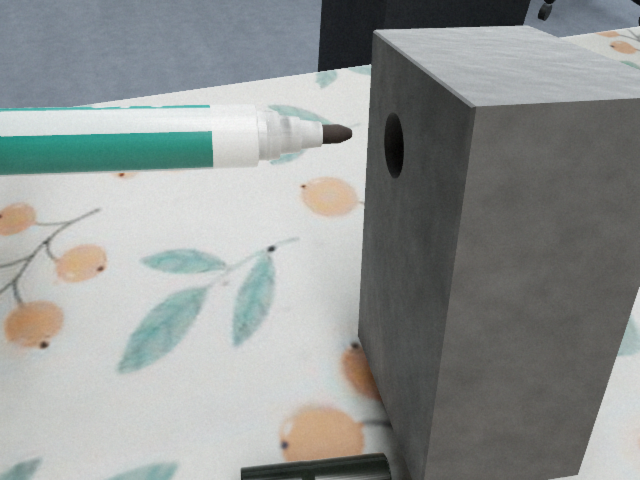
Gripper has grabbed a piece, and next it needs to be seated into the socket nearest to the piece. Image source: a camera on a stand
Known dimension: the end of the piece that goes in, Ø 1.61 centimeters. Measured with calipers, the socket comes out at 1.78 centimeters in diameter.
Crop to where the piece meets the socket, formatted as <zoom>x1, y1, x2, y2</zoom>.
<zoom>100, 0, 490, 390</zoom>
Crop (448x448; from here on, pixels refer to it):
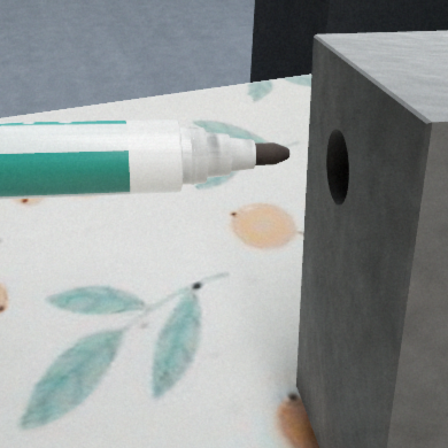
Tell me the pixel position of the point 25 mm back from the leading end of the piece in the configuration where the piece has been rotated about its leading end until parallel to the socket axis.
(181,159)
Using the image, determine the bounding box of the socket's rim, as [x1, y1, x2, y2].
[326, 128, 349, 205]
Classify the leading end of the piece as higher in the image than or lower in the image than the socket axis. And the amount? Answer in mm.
3.9 mm higher
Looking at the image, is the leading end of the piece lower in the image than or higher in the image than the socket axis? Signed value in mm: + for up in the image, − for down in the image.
3.9
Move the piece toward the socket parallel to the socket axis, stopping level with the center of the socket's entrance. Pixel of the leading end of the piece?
(335,150)
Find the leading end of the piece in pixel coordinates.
(289,153)
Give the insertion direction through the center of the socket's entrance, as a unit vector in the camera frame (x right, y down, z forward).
[0.98, -0.08, 0.16]
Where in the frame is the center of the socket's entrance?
(337,167)
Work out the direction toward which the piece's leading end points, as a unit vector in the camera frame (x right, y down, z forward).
[0.98, -0.06, 0.19]
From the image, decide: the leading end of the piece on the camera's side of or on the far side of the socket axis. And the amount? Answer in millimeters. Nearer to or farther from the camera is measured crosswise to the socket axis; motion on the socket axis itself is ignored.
0.6 mm to the far side
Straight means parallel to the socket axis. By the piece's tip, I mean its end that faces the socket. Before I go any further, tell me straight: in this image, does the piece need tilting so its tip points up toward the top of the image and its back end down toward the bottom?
Yes
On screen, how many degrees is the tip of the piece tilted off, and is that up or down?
2°, down
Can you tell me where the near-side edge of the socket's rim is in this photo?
(349,167)
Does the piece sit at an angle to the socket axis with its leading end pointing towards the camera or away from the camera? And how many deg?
1° away
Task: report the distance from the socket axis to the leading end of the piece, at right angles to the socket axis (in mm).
4.0
